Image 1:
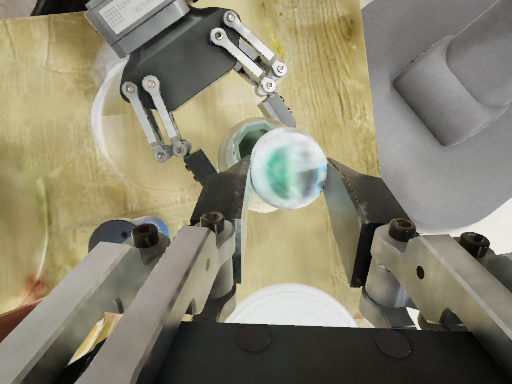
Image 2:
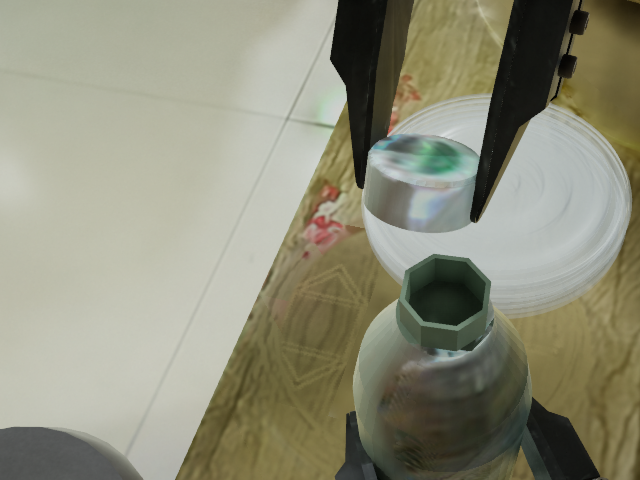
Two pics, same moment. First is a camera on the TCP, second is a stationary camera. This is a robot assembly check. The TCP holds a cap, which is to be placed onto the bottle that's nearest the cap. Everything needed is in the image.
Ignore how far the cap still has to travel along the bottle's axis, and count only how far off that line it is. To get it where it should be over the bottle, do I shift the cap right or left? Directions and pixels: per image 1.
left
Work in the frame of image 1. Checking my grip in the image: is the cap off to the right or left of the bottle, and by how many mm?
Right, 11.5 mm
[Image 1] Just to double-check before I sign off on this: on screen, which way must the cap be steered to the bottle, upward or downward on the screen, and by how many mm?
Upward, 11.4 mm
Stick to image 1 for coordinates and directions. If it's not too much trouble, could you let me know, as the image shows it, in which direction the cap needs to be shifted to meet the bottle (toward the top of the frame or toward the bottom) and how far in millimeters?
Toward the top of the frame, 11.4 mm
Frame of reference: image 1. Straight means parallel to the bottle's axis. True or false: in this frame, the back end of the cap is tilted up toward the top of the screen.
False
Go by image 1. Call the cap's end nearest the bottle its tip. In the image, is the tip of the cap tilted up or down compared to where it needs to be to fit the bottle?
up
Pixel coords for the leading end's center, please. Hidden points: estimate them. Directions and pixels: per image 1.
(286, 163)
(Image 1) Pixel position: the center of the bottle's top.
(259, 145)
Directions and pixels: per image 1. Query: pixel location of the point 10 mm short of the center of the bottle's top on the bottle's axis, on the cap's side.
(259, 140)
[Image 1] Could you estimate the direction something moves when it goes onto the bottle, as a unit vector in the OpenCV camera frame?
[0.02, 0.06, 1.00]
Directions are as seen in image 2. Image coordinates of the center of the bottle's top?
(445, 290)
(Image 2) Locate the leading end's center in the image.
(419, 205)
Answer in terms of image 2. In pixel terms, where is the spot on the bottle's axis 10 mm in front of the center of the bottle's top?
(446, 269)
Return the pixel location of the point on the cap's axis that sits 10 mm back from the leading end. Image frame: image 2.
(424, 171)
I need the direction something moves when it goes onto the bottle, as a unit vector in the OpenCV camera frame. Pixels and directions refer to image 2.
[0.10, 0.60, 0.79]
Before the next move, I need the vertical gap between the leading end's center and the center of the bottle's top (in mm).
18.5 mm
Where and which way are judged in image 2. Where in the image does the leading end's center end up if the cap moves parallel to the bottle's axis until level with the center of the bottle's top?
(419, 247)
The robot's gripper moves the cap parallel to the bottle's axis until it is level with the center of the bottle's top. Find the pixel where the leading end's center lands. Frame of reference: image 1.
(283, 169)
